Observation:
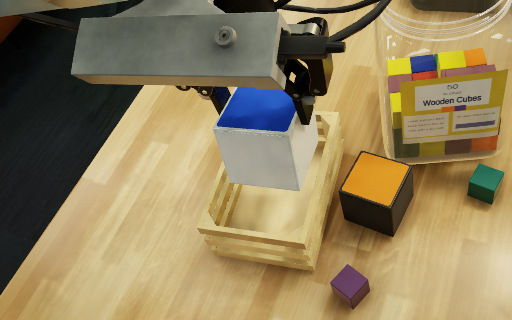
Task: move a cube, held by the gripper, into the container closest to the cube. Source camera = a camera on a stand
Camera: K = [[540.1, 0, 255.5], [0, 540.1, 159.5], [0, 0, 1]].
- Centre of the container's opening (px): (270, 167)
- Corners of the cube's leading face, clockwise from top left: (253, 134), (319, 140), (300, 192), (229, 183)
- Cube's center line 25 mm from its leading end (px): (271, 142)
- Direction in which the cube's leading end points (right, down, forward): [0.19, 0.71, 0.68]
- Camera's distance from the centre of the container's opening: 55.0 cm
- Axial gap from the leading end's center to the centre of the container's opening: 19 mm
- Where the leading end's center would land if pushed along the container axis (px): (279, 173)

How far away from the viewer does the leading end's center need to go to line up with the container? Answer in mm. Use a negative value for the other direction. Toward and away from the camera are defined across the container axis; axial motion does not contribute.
11

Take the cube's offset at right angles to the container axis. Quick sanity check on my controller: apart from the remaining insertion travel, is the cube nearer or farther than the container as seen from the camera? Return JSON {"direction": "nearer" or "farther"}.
{"direction": "nearer"}

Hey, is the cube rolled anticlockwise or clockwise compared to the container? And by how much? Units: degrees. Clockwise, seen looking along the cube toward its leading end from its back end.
0.4° clockwise

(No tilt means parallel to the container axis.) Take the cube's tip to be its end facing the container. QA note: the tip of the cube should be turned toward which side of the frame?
Right

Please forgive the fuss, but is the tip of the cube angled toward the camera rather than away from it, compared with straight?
Yes

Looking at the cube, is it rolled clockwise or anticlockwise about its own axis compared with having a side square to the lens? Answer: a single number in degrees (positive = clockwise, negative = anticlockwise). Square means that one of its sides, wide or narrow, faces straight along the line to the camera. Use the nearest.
26.5
